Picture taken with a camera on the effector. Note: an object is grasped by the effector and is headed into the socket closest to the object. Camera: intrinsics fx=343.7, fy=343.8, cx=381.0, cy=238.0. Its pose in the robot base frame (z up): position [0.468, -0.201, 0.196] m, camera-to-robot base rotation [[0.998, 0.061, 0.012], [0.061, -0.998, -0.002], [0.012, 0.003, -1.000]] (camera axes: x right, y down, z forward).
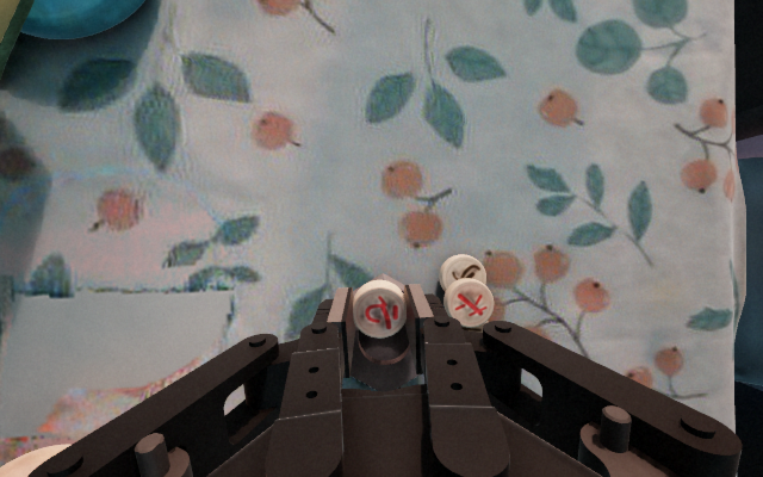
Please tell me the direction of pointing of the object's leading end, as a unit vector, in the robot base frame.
[-0.03, 0.21, -0.98]
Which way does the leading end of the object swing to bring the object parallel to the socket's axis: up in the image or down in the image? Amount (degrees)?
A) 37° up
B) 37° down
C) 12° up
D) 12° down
D
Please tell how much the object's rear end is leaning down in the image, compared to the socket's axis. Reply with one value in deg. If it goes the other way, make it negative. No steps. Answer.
12
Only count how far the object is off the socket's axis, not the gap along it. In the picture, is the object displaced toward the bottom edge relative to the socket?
No
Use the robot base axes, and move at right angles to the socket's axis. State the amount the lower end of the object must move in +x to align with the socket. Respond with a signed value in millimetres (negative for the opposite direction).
3.8
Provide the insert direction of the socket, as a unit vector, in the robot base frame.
[0.00, 0.00, -1.00]
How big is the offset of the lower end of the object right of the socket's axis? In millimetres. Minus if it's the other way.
-2.7
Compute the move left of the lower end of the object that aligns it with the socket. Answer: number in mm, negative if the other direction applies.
-2.7
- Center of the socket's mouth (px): (384, 337)
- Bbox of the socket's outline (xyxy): [357, 310, 412, 365]
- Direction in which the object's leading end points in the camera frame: [-0.02, -0.21, 0.98]
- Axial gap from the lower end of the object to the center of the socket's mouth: 5.1 mm
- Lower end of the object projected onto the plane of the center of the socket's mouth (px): (379, 302)
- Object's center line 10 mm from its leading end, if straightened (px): (379, 308)
